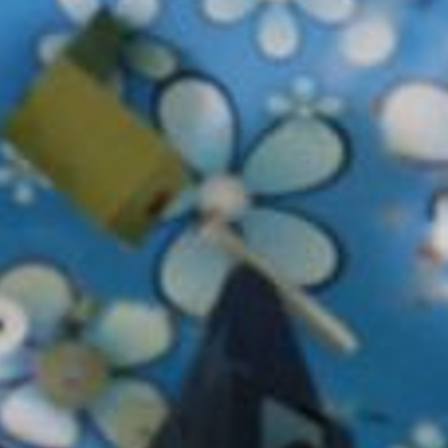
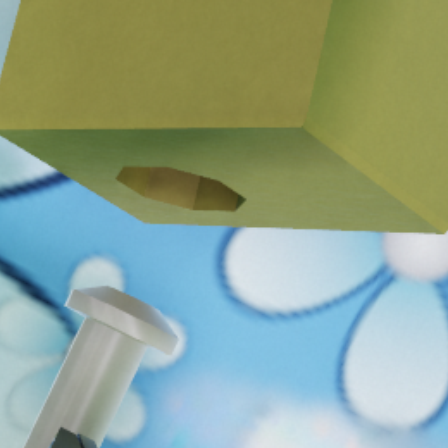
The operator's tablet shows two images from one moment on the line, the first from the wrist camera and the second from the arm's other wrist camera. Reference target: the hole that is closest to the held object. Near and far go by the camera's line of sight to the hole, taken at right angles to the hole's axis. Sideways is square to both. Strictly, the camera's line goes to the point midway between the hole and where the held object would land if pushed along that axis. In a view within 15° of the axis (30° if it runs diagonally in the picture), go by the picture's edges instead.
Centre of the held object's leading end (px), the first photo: [199, 218]
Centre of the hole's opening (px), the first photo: [161, 198]
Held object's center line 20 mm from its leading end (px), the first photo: [283, 290]
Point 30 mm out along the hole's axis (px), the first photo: [289, 308]
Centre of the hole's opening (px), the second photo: [180, 189]
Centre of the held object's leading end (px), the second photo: [132, 297]
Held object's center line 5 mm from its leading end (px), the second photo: [100, 364]
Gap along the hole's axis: 7.3 mm
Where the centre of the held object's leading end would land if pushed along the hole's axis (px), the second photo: [156, 197]
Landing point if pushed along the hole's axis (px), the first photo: [171, 194]
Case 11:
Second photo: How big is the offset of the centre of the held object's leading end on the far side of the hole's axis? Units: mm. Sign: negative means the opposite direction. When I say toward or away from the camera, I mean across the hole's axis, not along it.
3.4
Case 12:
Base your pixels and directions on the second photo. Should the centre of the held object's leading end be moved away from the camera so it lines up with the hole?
No
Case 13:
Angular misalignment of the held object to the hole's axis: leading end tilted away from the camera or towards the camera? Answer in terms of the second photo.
Towards
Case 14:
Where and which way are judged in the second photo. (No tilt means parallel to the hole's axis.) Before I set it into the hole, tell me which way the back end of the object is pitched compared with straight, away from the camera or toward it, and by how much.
Away from the camera by 10°
